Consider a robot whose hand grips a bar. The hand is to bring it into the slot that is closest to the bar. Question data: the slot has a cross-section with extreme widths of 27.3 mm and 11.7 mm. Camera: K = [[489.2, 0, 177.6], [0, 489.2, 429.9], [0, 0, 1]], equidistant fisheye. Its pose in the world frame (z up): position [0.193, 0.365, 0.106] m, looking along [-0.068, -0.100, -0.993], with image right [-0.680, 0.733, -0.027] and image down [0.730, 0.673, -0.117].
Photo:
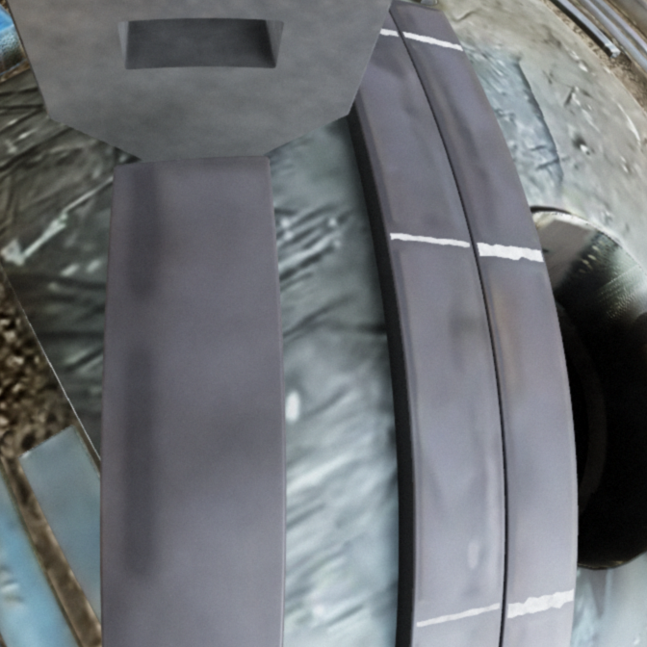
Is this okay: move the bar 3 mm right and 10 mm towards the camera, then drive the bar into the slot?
No. Turn the bar 6° clockwise, as seen from its tail end. Then make that move, and guide it straight in.

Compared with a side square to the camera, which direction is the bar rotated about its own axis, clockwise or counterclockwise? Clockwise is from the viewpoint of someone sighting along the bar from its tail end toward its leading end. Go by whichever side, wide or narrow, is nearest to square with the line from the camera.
counterclockwise

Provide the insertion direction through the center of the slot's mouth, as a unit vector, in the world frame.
[-0.72, -0.69, 0.00]

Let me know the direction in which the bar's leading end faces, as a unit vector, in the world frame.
[-0.74, -0.68, 0.01]

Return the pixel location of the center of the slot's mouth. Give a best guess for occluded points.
x=200, y=43

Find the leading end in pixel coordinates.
x=192, y=173

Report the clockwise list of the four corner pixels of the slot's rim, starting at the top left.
x=117, y=22, x=284, y=21, x=275, y=68, x=125, y=70

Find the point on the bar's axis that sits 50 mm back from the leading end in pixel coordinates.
x=194, y=485

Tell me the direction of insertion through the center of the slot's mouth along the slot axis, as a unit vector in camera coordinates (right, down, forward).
[-0.02, -0.99, 0.12]

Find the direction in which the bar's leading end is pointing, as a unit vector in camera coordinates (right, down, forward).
[0.00, -0.99, 0.11]

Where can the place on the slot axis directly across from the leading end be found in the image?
x=207, y=133

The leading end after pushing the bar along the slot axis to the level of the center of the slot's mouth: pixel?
x=188, y=82

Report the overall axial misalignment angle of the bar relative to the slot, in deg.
1°
